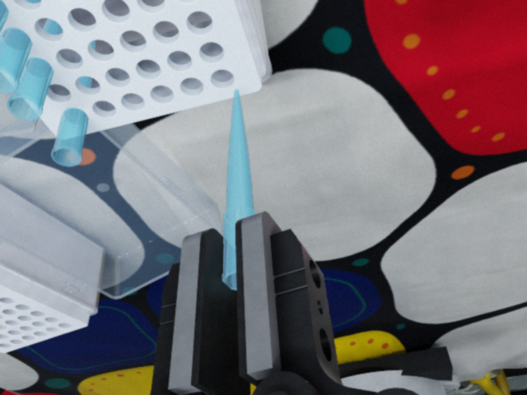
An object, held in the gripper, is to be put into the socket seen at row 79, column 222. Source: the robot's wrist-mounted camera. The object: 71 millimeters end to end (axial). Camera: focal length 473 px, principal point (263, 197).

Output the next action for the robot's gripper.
Move the object 4.5 mm left and 2.0 mm toward the camera. Then push it straight in.
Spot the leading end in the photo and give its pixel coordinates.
(236, 90)
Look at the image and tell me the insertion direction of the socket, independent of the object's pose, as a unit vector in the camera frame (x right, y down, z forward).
[-0.07, -0.78, 0.62]
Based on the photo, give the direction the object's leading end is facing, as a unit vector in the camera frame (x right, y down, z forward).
[-0.05, -0.77, 0.64]
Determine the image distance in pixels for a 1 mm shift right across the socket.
3.1
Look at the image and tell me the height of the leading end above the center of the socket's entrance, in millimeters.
3.3 mm
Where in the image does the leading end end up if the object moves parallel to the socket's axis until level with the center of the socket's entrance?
(236, 84)
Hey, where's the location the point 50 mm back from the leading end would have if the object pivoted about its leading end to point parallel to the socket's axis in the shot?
(242, 213)
